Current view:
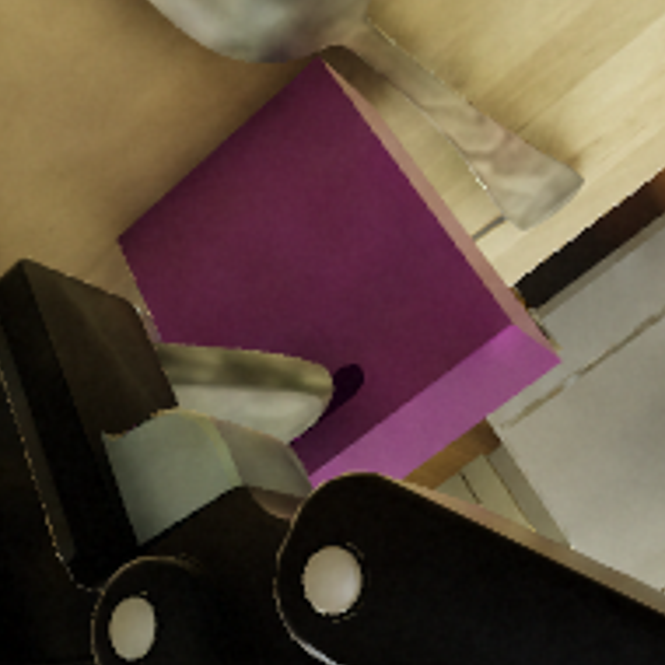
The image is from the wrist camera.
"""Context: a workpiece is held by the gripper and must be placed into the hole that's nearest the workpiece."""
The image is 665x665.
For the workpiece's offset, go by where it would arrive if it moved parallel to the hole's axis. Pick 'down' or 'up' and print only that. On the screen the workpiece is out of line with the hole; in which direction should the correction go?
up
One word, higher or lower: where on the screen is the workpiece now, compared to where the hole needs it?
lower
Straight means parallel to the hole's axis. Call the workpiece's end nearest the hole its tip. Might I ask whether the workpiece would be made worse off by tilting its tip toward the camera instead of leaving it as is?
No
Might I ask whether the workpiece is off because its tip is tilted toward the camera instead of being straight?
No
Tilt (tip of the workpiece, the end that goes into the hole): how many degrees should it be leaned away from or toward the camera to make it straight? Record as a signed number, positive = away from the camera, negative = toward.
-3°
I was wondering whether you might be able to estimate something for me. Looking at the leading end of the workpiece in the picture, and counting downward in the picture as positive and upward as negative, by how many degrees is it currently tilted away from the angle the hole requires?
-3°
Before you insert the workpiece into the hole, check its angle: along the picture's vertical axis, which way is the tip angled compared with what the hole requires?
Up
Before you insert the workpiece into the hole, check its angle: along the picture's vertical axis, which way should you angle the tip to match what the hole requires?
Down
